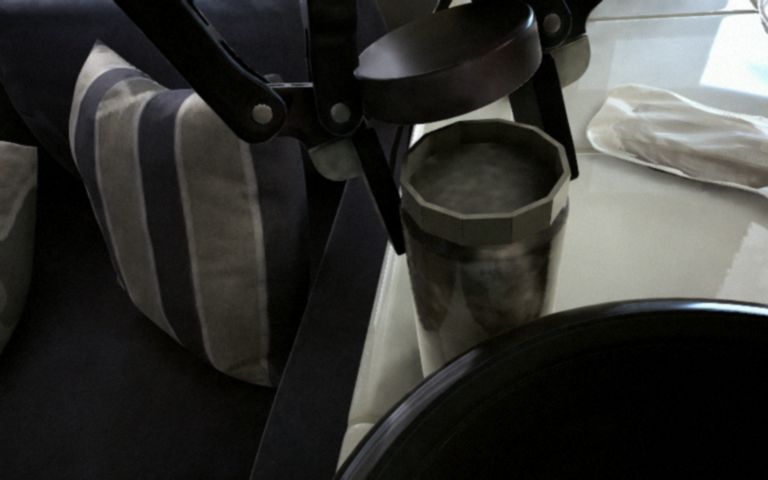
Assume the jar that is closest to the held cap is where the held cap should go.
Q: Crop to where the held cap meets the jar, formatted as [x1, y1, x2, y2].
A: [230, 0, 630, 400]
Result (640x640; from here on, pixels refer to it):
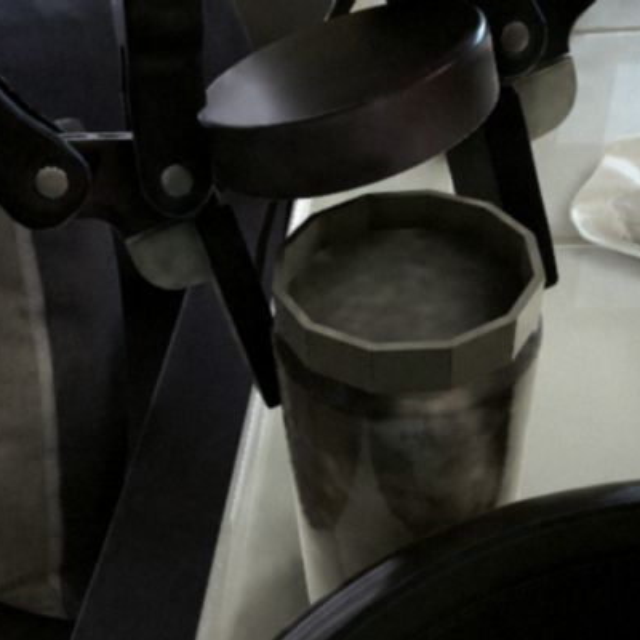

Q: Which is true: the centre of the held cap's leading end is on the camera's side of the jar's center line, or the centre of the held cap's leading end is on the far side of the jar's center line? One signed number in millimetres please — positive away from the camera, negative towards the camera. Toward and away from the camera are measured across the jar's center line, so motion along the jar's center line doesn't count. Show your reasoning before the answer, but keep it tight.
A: Lower end at (352, 126), jar at (404, 261)
Gap along the axis ≈ 9.6 mm
Pushed straight on, it lands at (354, 180)
Its miss has a component of 83.1 px away from the camera
Scale that way ≈ 3.66 px/mm
Offset = 83.1 / 3.66 = 22.7 mm
So: +22.7

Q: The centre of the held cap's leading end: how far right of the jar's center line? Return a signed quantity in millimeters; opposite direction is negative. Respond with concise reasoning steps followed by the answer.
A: Lower end at (352, 126), jar at (404, 261)
Gap along the axis ≈ 9.6 mm
Pushed straight on, it lands at (354, 180)
Its miss has a component of 47.2 px left
Scale that way ≈ 6.58 px/mm
Offset = 47.2 / 6.58 = 7.2 mm
So: -7.2

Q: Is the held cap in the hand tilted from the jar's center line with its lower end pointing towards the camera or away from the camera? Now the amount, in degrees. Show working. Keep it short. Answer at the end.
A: Lower end at (352, 126)
10 mm back along its center line: (335, 64)
If it were straight, that would be at (349, 64)
The difference has a component of 2.8 px away from the camera
At about 2.93 px/mm, that's 2.8 / 2.93 = 1.0 mm
Its top leans asin(1.0 / 10) = 6° that way, so its lower end points towards the camera
So: Towards, 6 degrees

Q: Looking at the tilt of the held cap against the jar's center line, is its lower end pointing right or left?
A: Right

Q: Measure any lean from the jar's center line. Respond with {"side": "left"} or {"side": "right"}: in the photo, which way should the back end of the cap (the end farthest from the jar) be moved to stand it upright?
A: {"side": "right"}
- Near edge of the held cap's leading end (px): (347, 192)
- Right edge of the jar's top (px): (543, 255)
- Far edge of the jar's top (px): (399, 189)
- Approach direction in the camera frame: [0.12, 0.71, 0.69]
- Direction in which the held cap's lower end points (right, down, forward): [0.33, 0.76, 0.57]
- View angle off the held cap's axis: 69 degrees
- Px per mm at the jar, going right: 7.1
